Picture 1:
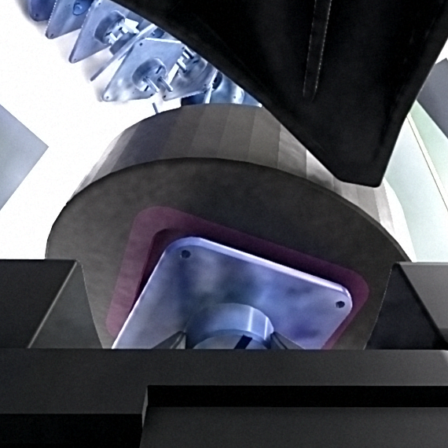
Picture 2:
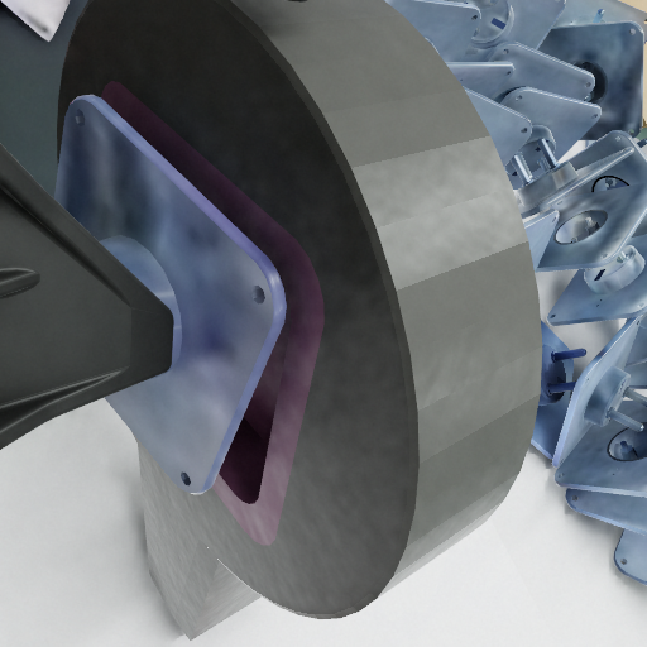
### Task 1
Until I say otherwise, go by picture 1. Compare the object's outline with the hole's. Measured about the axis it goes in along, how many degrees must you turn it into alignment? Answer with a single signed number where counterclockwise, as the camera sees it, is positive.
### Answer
+8 degrees
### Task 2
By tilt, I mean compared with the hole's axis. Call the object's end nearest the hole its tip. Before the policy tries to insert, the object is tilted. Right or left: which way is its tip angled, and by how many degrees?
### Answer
Left, 9 degrees
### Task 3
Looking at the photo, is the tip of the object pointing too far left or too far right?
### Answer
It's pointing too far left.
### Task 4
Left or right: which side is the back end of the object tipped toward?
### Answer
Right
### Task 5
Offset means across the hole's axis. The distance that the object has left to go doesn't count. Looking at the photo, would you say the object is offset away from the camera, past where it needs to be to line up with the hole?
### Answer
No
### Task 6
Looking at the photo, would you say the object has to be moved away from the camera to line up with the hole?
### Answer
Yes
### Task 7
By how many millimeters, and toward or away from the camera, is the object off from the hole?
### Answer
8.8 mm toward the camera.
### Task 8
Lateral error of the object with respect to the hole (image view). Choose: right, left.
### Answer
Right
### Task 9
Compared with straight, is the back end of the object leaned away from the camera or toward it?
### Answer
Toward the camera
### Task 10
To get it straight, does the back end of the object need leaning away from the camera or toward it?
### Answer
Away from the camera
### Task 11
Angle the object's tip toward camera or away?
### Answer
toward
